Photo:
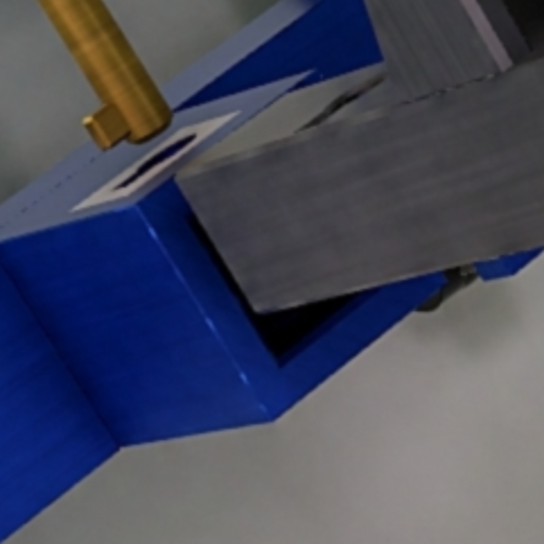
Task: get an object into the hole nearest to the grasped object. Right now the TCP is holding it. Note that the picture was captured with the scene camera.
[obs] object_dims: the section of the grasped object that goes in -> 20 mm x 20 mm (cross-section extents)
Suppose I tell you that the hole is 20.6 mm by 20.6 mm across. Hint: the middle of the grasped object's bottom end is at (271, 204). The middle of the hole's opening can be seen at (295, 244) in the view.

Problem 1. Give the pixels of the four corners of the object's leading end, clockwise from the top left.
(168, 176), (286, 91), (370, 231), (255, 318)

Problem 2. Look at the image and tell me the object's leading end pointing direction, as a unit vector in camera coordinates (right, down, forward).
[-0.53, 0.09, 0.85]

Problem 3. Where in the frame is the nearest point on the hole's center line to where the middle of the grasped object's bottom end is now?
(340, 233)

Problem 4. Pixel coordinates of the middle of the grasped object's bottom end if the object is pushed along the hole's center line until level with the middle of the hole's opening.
(226, 216)

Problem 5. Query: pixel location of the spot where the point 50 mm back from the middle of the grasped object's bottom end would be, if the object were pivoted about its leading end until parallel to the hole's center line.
(494, 146)

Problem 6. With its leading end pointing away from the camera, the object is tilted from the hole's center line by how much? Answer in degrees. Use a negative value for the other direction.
-1

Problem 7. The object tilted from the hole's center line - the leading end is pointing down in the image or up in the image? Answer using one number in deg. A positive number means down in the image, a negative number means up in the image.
1

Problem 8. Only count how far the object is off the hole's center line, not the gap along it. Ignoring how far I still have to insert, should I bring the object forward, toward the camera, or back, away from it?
I should bring it back.
